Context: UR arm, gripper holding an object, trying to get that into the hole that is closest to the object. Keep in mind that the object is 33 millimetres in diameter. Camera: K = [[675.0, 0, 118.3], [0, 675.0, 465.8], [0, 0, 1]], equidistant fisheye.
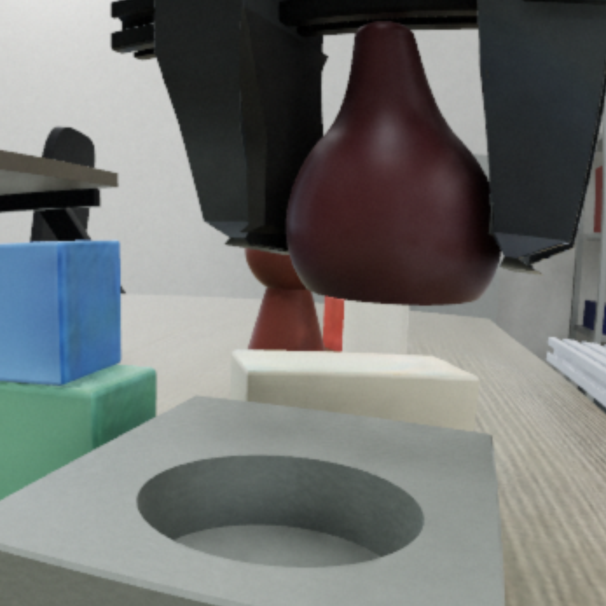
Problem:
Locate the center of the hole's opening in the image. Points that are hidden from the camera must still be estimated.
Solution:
(281, 500)
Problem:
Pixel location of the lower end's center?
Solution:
(393, 287)
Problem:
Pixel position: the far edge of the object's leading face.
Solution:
(388, 273)
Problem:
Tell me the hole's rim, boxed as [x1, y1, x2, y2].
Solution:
[136, 455, 423, 567]
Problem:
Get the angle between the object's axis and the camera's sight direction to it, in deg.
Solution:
81
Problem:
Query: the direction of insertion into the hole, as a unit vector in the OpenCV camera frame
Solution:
[0.01, 0.94, 0.33]
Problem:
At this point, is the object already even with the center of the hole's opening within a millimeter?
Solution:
No
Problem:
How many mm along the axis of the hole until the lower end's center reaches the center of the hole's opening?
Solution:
27.6 mm
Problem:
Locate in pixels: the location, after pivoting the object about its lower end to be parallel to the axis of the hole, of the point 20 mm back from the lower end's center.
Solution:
(396, 158)
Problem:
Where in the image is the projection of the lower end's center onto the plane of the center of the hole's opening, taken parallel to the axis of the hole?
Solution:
(379, 460)
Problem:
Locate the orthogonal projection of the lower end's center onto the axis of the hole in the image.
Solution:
(292, 290)
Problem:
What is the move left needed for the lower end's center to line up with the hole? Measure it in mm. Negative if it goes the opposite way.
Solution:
14.0
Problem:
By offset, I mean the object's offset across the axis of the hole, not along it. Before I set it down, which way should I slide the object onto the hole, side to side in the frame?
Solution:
Left
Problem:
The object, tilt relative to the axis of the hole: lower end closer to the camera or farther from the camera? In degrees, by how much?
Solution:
6° farther
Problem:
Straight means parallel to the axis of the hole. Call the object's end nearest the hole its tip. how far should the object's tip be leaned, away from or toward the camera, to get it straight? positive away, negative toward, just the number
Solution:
-6°
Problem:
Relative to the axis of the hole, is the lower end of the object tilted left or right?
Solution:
Right
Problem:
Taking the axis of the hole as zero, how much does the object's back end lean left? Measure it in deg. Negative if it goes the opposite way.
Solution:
2
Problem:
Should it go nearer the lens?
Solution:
Yes
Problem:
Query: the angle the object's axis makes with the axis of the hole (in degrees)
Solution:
7
